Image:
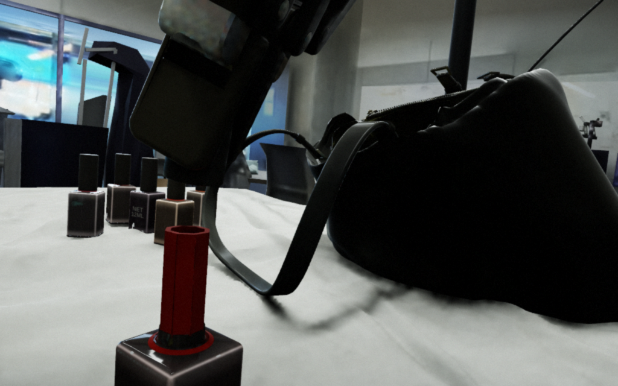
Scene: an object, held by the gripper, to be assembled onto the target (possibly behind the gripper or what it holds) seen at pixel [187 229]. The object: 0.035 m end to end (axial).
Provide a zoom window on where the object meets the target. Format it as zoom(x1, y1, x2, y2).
zoom(130, 150, 230, 250)
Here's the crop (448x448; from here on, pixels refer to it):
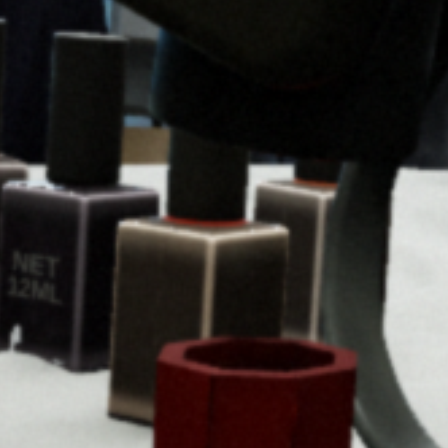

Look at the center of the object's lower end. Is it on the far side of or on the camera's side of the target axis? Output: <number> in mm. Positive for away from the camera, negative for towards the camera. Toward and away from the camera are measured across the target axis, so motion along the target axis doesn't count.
3.9

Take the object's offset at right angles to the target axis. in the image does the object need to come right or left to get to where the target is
left

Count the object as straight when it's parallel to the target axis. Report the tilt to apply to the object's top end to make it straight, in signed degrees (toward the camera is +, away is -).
-6°

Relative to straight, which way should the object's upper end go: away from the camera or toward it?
Its upper end should go away from the camera.
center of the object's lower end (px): (284, 131)
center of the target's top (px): (259, 354)
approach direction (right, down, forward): [-0.09, 0.99, 0.09]
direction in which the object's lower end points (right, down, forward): [-0.20, 0.96, 0.17]
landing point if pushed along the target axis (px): (270, 343)
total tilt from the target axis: 8°
